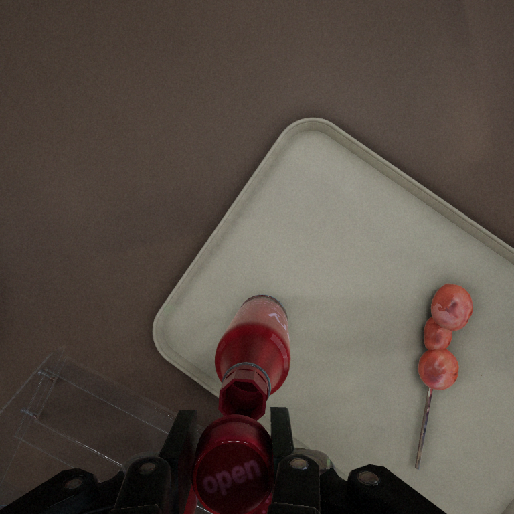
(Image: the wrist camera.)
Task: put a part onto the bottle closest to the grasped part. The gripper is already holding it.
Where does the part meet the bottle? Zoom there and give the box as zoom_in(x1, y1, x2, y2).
zoom_in(160, 340, 330, 510)
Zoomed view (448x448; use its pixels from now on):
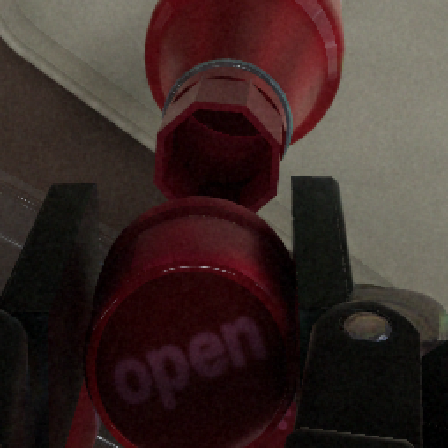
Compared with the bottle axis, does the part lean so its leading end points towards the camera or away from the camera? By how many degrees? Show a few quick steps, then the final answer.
If it were straight, the part would be seen about 30° from end-on
It's seen about 27° from end-on
Its tail end leans 30 - 27 = 3° towards the camera, so its leading end points away from the camera
=> 3° away
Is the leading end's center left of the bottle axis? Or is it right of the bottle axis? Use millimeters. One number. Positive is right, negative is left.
2.0
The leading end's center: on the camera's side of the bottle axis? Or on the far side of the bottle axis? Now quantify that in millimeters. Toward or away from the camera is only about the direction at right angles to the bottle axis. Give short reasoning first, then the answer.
Leading end at (198, 297), bottle at (216, 164)
Gap along the axis ≈ 37.0 mm
Pushed straight on, it lands at (223, 184)
Its miss has a component of 17.9 px away from the camera
Scale that way ≈ 5.4 px/mm
Offset = 17.9 / 5.4 = 3.3 mm
=> 3.3 mm to the far side
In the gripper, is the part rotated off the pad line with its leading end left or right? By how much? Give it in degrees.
0°
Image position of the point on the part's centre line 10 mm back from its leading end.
(194, 335)
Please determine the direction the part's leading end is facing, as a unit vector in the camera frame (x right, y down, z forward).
[-0.01, 0.01, 1.00]
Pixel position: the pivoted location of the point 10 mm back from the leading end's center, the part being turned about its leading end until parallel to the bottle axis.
(189, 338)
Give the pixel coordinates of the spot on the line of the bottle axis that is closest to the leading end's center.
(189, 272)
